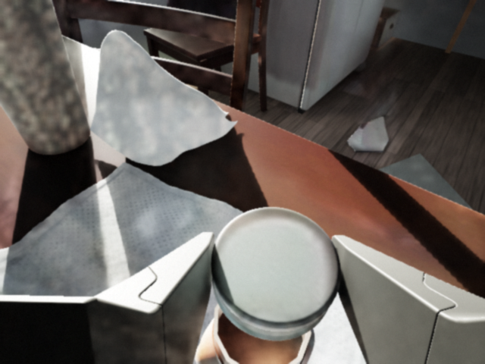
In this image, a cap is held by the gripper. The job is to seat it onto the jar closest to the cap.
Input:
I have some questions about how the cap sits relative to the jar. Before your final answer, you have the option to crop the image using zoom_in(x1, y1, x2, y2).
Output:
zoom_in(170, 154, 380, 364)
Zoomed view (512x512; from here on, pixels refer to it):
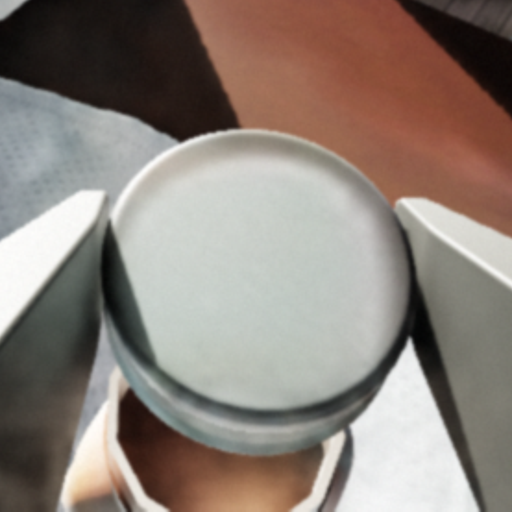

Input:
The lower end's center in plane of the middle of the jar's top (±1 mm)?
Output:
No

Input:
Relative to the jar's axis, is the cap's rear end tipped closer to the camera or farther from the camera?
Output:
Closer

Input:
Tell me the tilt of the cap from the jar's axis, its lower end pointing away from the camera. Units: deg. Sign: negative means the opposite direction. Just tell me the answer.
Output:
5
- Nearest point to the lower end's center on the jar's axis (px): (234, 358)

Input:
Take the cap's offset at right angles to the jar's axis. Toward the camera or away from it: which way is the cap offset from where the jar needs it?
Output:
Away

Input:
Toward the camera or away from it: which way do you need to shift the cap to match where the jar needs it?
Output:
Toward
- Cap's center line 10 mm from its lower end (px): (256, 264)
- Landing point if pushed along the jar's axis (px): (238, 347)
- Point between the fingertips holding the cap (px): (236, 230)
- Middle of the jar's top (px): (224, 407)
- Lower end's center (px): (249, 295)
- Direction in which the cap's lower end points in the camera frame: [-0.02, 0.65, 0.76]
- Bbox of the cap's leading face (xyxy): [102, 172, 397, 456]
